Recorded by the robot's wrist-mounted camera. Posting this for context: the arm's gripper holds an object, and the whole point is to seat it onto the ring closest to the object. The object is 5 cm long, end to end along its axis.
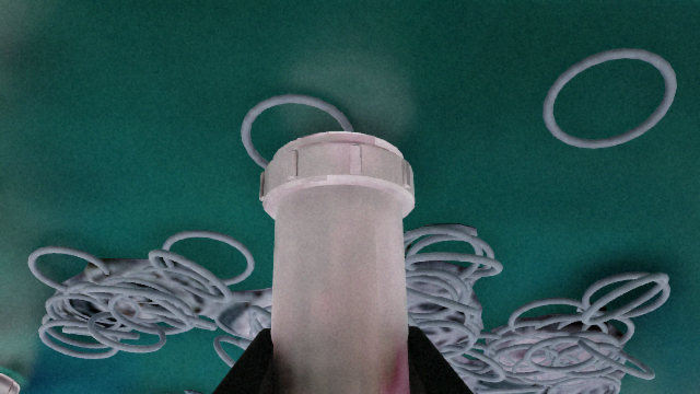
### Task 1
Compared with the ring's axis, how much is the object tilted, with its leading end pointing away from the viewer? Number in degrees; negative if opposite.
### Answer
-18

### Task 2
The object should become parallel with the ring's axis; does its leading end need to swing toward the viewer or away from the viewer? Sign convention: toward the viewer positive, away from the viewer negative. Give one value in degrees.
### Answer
-18

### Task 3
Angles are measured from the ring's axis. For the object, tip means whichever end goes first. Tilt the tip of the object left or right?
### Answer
Right

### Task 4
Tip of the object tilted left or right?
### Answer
Left

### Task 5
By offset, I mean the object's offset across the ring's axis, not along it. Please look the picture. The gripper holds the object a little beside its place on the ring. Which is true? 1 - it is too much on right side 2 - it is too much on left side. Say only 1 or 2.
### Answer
1

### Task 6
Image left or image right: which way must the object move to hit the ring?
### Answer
Image left

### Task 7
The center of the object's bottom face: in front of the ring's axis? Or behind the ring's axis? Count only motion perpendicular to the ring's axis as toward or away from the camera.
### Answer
in front

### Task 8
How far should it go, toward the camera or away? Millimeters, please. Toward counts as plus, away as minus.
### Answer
-1.7 mm
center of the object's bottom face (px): (338, 161)
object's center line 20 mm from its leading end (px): (339, 256)
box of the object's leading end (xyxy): [272, 129, 403, 187]
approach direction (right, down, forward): [0.04, -0.75, 0.66]
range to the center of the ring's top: 12.4 cm
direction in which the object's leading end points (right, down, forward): [-0.01, -0.92, 0.38]
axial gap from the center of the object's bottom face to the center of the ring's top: 5.9 mm
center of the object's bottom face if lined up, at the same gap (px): (294, 162)
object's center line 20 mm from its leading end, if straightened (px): (332, 240)
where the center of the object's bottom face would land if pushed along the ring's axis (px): (340, 141)
